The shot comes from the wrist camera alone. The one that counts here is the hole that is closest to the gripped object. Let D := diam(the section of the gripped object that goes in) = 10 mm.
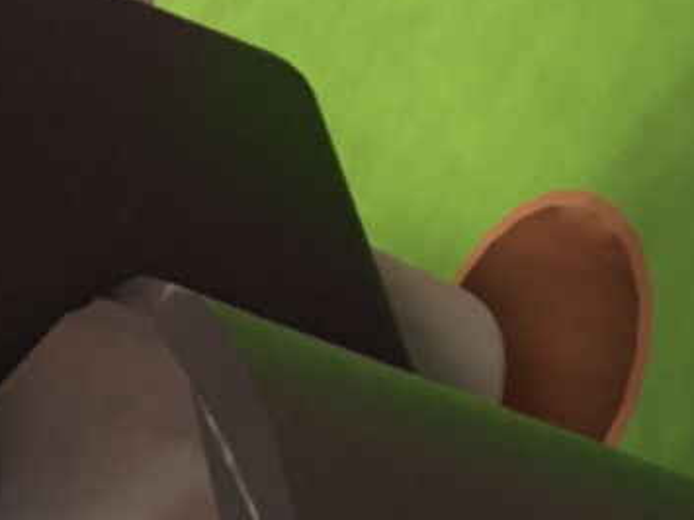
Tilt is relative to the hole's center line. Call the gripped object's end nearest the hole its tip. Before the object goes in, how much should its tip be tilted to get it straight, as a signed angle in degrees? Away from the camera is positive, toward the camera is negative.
-2.2°
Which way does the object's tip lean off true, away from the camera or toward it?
Away
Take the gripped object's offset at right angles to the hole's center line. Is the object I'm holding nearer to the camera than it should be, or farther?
It's farther than it should be.
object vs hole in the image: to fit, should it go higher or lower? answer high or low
high
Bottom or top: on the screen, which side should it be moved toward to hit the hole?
top
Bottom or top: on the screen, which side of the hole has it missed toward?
bottom
